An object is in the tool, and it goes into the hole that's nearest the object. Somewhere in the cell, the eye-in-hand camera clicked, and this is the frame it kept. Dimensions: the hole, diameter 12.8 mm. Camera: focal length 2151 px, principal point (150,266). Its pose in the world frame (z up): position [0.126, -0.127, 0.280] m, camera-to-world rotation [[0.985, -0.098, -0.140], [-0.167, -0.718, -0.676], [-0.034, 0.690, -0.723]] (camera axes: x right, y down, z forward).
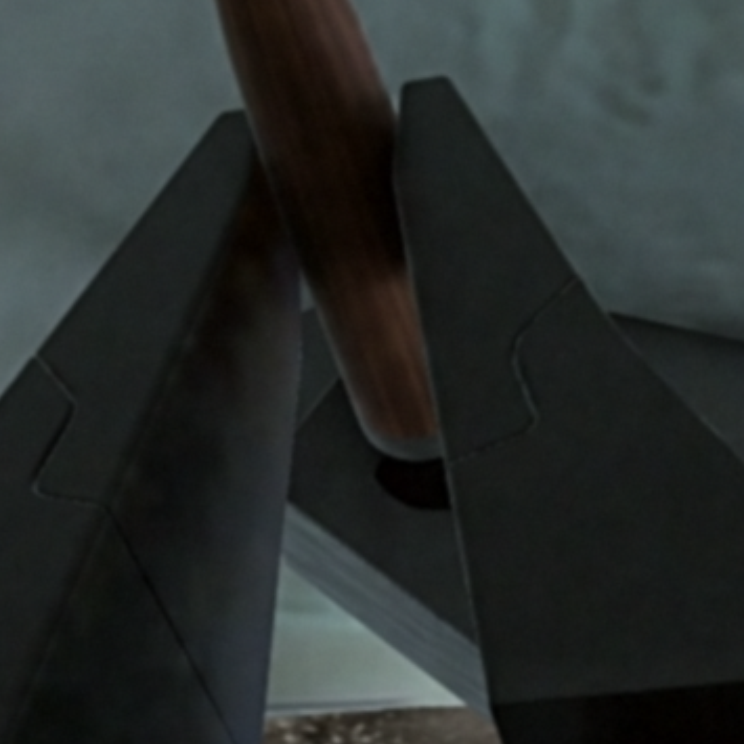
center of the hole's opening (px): (432,444)
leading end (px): (426,414)
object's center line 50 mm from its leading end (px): (307,76)
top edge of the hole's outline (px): (430,378)
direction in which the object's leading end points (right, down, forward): [0.28, 0.56, 0.78]
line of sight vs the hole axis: 14 deg
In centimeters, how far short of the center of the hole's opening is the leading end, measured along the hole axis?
Unclear from nearly end-on: about 0.30 to 2.40 cm. A side view would settle it.
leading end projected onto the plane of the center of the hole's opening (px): (426,428)
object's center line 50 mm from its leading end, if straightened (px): (423,239)
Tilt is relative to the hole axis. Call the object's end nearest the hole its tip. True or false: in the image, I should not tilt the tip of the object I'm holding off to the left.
False
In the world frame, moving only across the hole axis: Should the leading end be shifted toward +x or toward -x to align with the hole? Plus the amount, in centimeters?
+x, 0.05 cm
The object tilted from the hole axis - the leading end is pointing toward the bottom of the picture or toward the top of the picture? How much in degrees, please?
down, 16 deg
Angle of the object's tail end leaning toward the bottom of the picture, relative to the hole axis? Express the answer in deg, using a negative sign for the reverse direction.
-16
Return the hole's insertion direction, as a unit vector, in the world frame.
[-0.04, -0.88, -0.47]
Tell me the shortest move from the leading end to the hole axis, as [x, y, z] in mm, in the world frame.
[0.5, -0.7, 1.3]
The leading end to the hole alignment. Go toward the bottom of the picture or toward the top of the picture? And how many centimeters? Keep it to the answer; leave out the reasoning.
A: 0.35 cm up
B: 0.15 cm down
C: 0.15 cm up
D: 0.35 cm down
B
